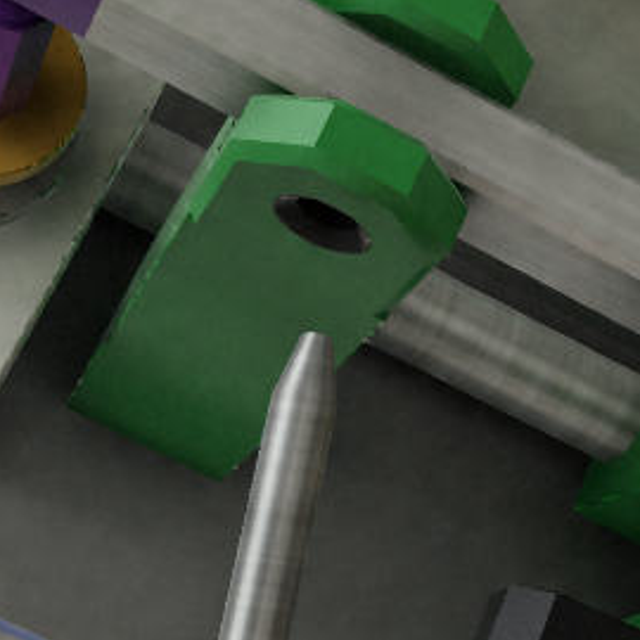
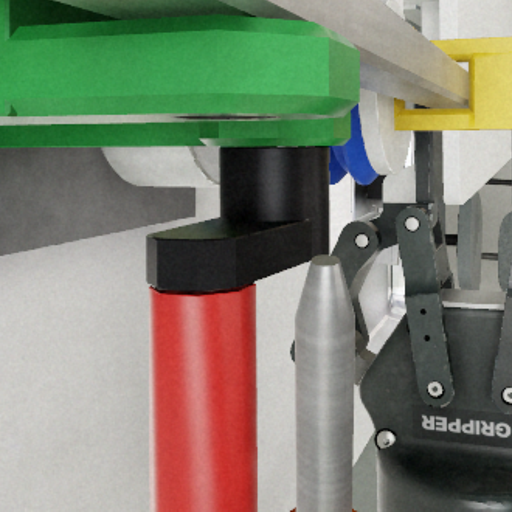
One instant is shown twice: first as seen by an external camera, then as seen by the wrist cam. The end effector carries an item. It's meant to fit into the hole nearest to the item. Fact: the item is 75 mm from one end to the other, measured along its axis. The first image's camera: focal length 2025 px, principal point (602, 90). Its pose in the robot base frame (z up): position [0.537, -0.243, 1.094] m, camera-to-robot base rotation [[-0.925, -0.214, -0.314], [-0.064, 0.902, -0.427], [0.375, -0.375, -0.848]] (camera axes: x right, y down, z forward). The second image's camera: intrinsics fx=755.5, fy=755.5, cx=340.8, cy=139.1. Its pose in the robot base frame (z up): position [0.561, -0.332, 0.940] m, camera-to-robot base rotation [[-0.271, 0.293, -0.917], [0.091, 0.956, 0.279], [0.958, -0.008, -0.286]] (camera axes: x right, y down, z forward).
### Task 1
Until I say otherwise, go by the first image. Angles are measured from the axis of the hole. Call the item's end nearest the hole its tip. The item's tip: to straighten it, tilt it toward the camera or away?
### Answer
Away, by 6.6°.

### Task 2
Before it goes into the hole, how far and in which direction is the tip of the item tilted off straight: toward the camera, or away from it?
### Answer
6.6° toward the camera

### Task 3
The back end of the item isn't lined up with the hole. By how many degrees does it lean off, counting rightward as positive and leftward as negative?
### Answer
+13.5°

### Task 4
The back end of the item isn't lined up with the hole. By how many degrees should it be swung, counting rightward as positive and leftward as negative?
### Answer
-13.5°

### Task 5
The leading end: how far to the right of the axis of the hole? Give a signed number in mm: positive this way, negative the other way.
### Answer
4.3

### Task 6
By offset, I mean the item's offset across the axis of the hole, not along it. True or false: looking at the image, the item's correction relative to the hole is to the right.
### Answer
False

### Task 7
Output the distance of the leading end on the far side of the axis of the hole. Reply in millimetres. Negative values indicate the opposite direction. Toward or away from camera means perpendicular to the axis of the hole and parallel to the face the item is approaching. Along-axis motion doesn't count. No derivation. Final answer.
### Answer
-8.5

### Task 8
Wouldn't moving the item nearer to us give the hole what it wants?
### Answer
No
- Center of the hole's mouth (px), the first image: (322, 224)
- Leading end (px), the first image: (317, 336)
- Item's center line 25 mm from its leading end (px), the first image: (259, 612)
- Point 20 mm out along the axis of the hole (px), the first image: (234, 401)
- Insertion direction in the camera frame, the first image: [0.34, -0.80, 0.50]
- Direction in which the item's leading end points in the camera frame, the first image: [0.15, -0.92, 0.37]
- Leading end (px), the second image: (325, 260)
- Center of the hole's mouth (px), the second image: (225, 117)
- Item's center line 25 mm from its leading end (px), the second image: (324, 481)
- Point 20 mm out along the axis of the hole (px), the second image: (226, 325)
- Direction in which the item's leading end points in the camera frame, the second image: [0.01, -0.97, -0.25]
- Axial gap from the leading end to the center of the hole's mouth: 13.9 mm
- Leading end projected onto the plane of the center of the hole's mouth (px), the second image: (324, 117)
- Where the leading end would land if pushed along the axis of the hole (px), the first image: (377, 211)

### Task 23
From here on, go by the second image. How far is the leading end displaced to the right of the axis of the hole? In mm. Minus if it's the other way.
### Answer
9.5
